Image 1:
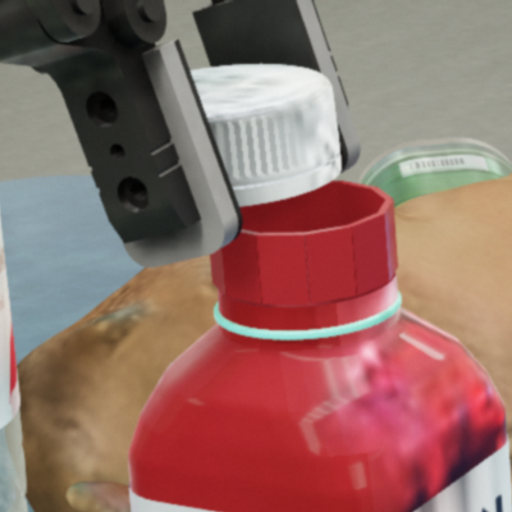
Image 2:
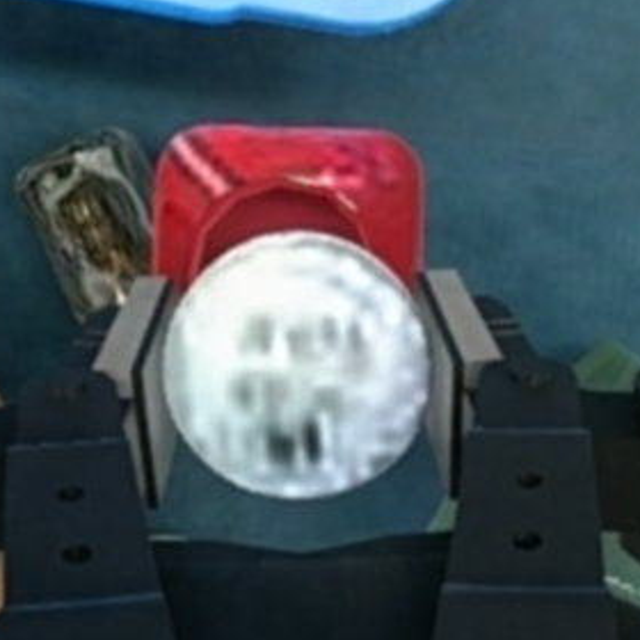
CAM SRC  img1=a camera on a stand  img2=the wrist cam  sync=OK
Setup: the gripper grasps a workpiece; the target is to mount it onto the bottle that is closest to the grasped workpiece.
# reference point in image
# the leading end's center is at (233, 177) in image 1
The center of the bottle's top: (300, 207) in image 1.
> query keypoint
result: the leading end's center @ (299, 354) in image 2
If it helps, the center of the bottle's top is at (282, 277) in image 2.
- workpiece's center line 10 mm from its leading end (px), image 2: (298, 366)
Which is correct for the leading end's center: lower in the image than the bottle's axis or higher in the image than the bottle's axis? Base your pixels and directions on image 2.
lower
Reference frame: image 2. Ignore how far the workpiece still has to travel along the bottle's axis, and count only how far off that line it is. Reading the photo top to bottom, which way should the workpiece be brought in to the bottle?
Toward the top
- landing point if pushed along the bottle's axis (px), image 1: (236, 206)
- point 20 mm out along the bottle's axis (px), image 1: (291, 102)
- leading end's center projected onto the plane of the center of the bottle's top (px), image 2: (299, 348)
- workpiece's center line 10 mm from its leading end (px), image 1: (228, 124)
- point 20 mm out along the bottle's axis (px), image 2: (277, 288)
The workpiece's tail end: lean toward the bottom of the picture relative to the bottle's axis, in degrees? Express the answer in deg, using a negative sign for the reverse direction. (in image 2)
1
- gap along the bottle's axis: 6 mm
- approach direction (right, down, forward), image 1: [0.08, 0.95, 0.31]
